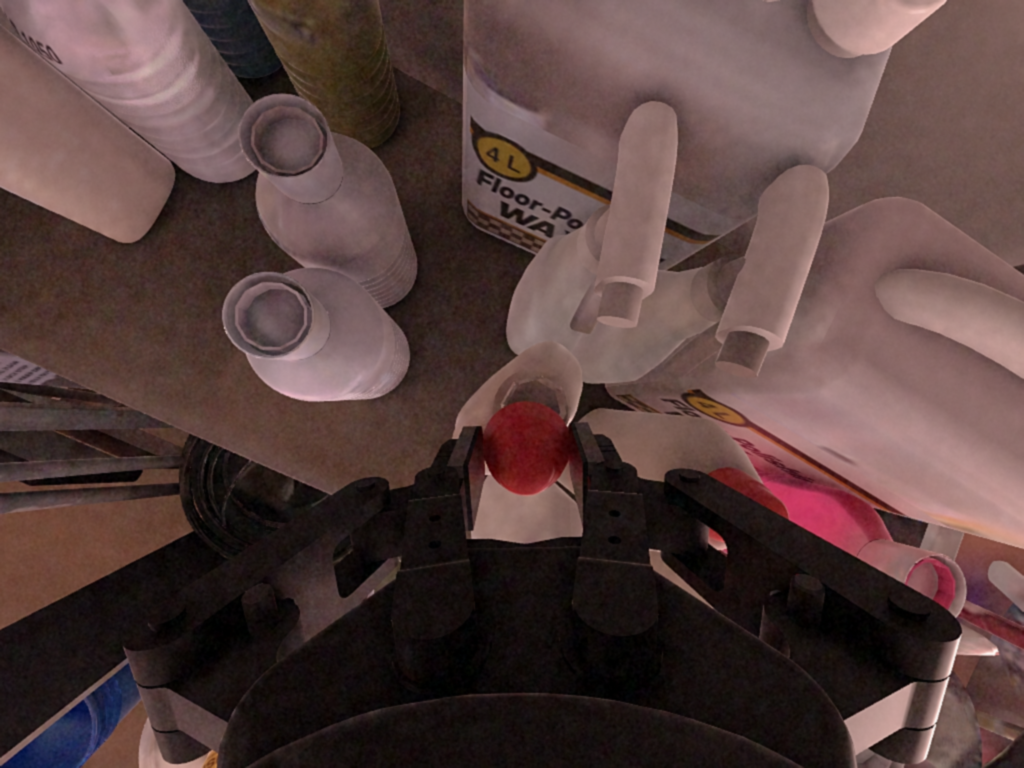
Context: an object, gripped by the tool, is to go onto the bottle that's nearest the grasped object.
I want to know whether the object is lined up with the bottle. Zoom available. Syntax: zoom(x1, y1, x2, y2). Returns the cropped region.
zoom(400, 350, 650, 600)
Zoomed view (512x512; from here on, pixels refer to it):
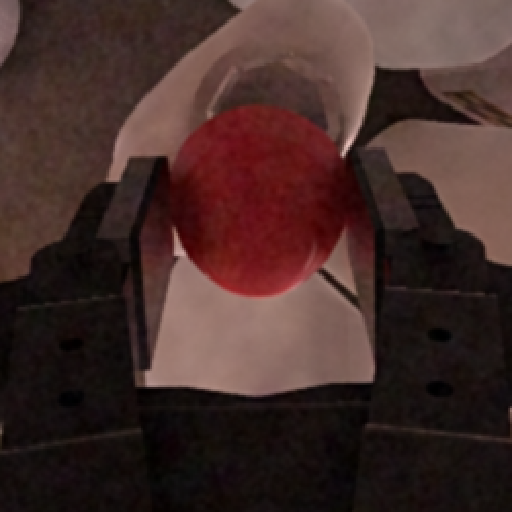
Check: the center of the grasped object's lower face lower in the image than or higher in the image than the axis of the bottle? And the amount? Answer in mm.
14 mm lower
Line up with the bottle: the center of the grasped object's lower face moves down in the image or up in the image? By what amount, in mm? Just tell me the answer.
14 mm up
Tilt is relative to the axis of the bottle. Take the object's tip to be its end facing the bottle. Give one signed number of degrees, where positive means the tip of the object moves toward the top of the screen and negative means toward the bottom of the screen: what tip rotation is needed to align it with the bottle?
-8
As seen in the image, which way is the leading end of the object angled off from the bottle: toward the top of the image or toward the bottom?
top
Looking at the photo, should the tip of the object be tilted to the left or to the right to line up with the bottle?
To the left.
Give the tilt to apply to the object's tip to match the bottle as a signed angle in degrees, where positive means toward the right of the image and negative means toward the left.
-10°
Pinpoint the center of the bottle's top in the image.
(280, 120)
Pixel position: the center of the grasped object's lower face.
(258, 194)
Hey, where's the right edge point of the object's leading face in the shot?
(350, 196)
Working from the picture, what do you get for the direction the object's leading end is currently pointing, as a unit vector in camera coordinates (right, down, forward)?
[0.04, -0.12, 0.99]
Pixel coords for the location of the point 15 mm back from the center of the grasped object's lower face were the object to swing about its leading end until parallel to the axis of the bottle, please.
(272, 204)
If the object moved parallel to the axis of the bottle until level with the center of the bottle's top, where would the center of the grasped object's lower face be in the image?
(251, 188)
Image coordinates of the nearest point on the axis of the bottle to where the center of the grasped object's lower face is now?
(289, 122)
